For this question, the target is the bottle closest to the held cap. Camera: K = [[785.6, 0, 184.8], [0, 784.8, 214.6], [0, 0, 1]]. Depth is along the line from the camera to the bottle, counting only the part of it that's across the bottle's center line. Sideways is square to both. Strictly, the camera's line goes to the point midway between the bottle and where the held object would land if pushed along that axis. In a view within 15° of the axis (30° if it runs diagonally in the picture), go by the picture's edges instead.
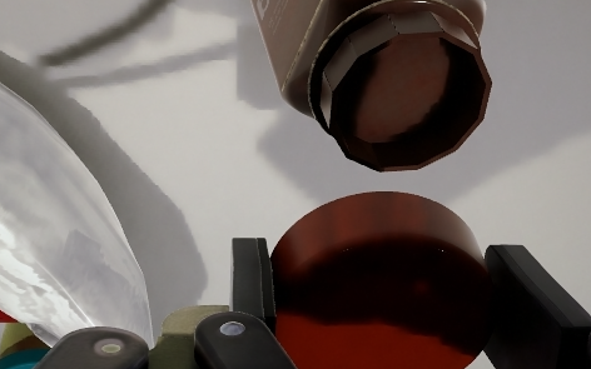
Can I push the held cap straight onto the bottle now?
No. Tilt the held cap's rear end 4 degrees right and 7 degrees away from the camera, pivoting on its leading end. Move the held cap 22.3 mm right and 8.0 mm towards the camera. Then slide it straight on.
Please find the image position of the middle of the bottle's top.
[409, 106]
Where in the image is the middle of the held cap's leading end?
[371, 278]
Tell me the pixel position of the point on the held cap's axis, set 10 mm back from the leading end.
[379, 310]
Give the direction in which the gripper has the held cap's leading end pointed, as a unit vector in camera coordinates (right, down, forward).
[0.05, -0.57, 0.82]
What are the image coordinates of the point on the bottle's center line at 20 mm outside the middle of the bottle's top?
[437, 155]
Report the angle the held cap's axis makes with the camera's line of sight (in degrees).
41 degrees
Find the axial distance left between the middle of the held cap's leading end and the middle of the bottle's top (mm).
38.1 mm
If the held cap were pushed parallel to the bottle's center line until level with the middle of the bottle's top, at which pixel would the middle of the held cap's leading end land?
[332, 170]
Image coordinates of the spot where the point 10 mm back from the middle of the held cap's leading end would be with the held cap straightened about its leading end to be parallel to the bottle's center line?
[384, 313]
